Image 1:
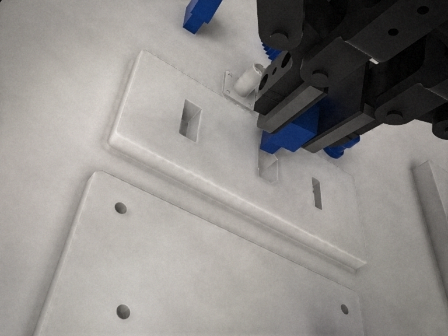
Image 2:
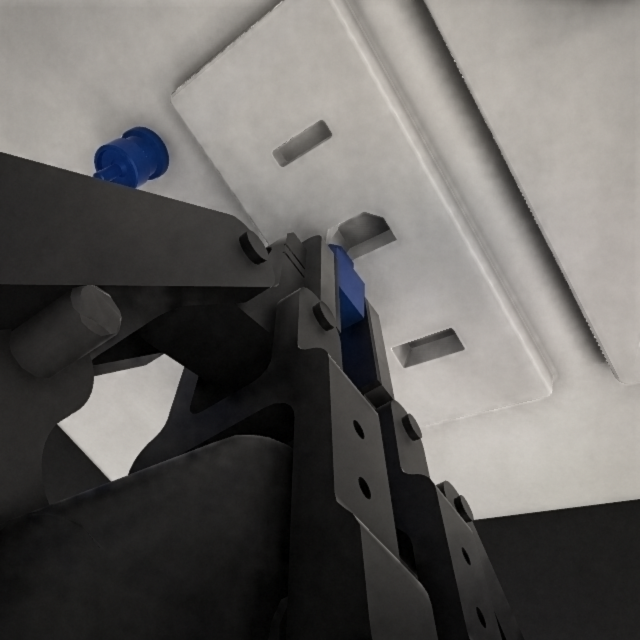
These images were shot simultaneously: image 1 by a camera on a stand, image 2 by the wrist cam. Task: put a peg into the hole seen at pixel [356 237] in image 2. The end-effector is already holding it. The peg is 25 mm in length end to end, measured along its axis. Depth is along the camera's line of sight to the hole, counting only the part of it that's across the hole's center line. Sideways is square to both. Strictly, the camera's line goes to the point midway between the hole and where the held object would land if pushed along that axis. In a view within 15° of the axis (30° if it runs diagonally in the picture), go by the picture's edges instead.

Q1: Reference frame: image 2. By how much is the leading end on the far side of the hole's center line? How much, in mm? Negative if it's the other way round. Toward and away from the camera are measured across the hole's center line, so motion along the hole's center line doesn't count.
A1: 11.5

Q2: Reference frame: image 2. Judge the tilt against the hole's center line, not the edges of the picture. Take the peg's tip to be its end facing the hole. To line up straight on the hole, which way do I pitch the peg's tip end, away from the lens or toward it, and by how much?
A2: Toward the lens, 9°

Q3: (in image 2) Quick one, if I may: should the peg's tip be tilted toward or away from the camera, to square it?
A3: Toward

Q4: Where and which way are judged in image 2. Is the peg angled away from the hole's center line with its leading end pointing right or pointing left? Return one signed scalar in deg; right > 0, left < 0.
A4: -13

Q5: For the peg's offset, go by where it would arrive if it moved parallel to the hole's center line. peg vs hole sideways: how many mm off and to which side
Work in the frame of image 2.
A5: 3.4 mm, left
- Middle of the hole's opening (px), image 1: (268, 163)
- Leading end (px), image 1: (270, 136)
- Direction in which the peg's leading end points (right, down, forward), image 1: [-0.44, 0.39, 0.81]
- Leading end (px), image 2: (319, 267)
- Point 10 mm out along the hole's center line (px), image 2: (343, 255)
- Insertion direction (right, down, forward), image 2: [0.34, -0.54, 0.77]
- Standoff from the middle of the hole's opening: 3.9 mm
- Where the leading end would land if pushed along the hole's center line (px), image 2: (324, 260)
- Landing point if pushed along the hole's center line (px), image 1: (264, 141)

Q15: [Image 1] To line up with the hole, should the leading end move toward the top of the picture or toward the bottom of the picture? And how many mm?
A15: Down, 7.9 mm

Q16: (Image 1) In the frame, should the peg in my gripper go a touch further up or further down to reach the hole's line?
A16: down

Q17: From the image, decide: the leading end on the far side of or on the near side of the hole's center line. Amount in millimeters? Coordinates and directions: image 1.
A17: Far side, 9.0 mm

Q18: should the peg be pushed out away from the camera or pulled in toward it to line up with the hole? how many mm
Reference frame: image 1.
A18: pulled in toward the camera, 9.0 mm
